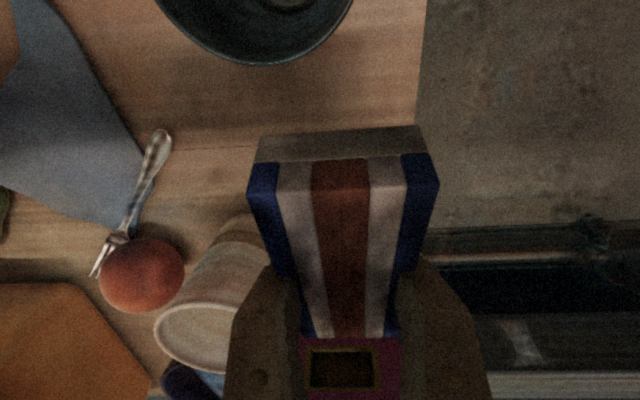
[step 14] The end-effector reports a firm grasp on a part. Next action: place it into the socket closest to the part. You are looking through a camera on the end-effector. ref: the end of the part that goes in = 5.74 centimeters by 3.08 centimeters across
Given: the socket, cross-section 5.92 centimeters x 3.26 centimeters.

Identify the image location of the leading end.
(348,313)
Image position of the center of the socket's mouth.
(341,367)
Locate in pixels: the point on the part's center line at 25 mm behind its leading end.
(347,295)
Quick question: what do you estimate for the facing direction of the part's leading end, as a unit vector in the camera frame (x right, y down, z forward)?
[0.09, 0.68, 0.73]
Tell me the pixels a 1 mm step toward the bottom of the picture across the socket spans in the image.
1.2
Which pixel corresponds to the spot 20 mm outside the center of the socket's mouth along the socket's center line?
(340,361)
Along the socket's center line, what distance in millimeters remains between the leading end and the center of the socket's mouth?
Hard to tell when looking along the axis: about 106 to 139 mm. A look from the side would help.
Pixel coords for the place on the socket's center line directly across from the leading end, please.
(331,311)
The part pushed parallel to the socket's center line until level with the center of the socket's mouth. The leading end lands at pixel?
(352,368)
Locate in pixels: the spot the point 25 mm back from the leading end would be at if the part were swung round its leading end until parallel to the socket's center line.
(347,295)
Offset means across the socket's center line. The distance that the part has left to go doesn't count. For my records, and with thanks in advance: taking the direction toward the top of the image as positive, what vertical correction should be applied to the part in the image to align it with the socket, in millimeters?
+2 mm
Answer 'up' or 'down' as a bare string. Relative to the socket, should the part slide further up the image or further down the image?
up
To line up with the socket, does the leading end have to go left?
Yes
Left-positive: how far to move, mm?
11 mm
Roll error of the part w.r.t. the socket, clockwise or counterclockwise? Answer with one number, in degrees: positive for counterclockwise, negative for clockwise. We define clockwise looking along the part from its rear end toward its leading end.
0
